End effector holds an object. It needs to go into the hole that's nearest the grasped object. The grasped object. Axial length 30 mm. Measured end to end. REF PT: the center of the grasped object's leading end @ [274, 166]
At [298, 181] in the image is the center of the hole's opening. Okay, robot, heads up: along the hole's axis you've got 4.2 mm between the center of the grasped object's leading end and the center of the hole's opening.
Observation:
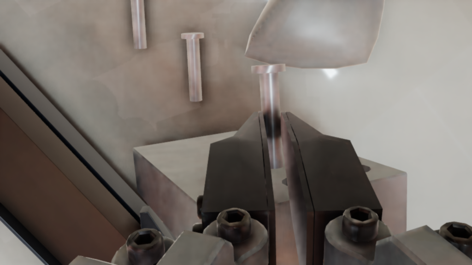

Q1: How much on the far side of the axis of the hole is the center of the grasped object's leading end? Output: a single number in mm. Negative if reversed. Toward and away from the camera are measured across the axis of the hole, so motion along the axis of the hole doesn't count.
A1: 1.8

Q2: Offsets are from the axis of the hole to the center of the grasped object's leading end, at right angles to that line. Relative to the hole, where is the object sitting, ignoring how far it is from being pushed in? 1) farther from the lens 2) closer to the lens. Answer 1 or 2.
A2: 1

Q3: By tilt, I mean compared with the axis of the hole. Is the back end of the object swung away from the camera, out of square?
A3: Yes

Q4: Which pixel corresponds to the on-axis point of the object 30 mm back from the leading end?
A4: [268, 65]

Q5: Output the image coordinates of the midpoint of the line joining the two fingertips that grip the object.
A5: [271, 118]

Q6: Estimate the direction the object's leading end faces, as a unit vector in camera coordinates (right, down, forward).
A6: [0.07, 0.98, 0.17]

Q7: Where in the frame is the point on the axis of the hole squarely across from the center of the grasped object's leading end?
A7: [297, 167]

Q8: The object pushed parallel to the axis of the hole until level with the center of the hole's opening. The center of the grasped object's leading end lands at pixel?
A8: [274, 180]
